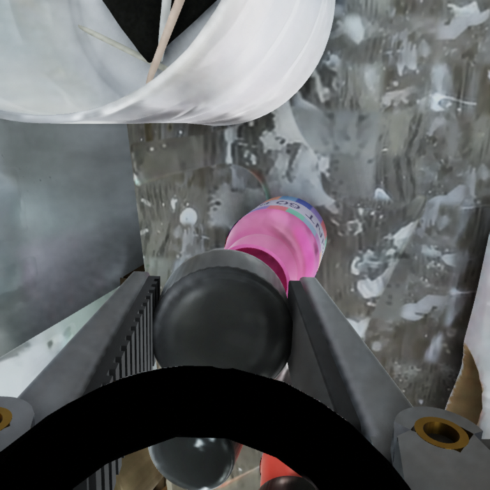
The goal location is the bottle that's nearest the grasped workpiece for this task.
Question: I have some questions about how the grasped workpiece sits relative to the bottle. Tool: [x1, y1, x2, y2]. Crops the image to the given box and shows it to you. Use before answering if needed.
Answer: [120, 210, 330, 420]
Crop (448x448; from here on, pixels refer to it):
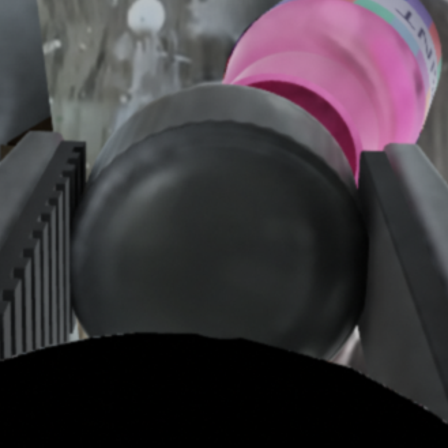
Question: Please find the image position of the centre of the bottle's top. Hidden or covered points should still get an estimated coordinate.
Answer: [277, 158]
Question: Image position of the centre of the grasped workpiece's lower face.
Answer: [222, 215]
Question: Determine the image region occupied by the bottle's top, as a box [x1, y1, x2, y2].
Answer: [192, 71, 365, 241]
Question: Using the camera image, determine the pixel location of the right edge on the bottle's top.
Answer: [365, 165]
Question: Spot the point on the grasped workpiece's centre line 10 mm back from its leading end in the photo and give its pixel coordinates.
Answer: [220, 247]
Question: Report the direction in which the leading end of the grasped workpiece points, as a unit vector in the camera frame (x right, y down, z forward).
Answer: [-0.02, -0.24, 0.97]
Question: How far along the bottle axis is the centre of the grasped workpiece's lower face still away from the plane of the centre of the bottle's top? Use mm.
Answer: 31.6 mm
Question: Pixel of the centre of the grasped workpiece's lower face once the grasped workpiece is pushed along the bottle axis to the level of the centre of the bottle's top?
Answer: [278, 144]
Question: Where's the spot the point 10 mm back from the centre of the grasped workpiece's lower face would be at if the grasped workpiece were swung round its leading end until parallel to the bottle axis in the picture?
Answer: [199, 245]
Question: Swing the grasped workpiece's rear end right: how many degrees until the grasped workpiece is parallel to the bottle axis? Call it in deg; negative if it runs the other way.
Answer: -15
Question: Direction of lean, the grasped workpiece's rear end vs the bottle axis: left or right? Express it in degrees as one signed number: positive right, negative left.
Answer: 15
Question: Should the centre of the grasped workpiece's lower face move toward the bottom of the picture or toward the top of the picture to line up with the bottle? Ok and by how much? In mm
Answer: 2.3 mm down
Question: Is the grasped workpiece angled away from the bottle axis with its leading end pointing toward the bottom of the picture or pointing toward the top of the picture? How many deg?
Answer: 1° up
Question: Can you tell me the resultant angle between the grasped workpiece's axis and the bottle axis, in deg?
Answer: 15
